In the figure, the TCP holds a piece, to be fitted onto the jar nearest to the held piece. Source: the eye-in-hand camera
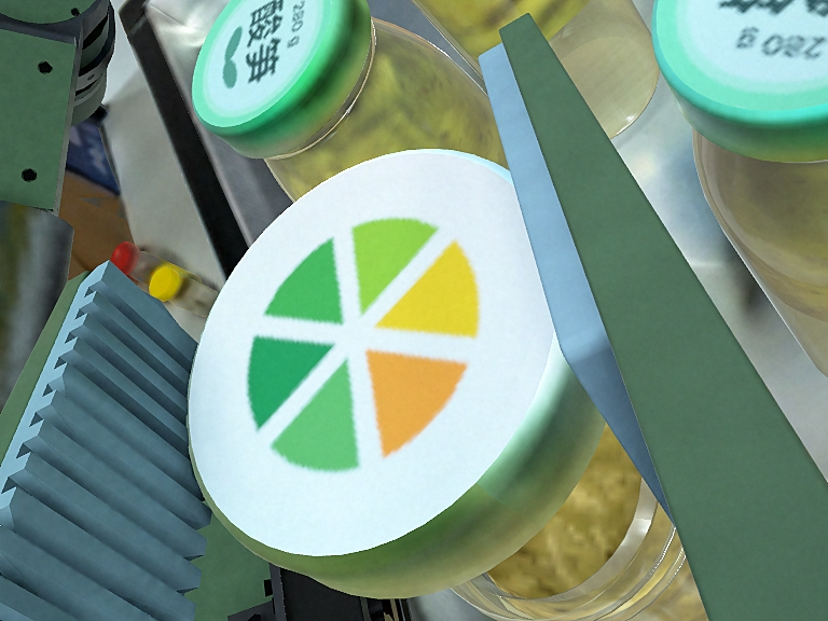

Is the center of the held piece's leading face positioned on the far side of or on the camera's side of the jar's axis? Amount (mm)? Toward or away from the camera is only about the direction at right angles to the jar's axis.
1.2 mm to the camera's side

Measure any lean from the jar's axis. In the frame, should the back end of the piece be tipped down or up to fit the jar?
down

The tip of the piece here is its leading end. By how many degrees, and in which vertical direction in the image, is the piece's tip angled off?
7° down

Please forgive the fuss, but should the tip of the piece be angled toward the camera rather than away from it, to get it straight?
Yes

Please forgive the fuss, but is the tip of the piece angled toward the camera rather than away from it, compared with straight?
No

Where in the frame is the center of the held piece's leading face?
[410, 377]

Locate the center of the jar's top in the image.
[521, 469]

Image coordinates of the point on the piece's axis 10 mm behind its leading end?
[366, 345]

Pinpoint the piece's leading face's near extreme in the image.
[599, 451]

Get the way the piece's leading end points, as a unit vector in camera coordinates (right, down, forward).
[0.50, 0.43, 0.75]

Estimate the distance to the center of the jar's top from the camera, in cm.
13.0 cm

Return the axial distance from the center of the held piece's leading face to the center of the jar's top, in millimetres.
35.9

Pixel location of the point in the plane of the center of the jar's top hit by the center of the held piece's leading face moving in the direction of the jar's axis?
[541, 437]

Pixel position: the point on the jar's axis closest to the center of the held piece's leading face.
[385, 418]

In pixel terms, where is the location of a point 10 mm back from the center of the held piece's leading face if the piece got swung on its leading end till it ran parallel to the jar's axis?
[360, 353]

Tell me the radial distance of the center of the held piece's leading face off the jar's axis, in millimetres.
6.1
